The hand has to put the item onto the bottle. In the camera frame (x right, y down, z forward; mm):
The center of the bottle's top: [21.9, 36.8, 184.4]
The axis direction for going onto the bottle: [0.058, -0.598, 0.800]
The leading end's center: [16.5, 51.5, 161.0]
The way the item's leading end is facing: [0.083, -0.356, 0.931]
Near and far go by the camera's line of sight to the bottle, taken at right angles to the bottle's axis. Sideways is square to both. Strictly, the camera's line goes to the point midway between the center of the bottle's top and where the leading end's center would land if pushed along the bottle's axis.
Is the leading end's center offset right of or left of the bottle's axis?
left
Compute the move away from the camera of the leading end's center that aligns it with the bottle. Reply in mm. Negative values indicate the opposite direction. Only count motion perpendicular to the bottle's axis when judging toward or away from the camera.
3
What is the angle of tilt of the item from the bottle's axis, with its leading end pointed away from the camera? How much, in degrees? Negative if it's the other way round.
16
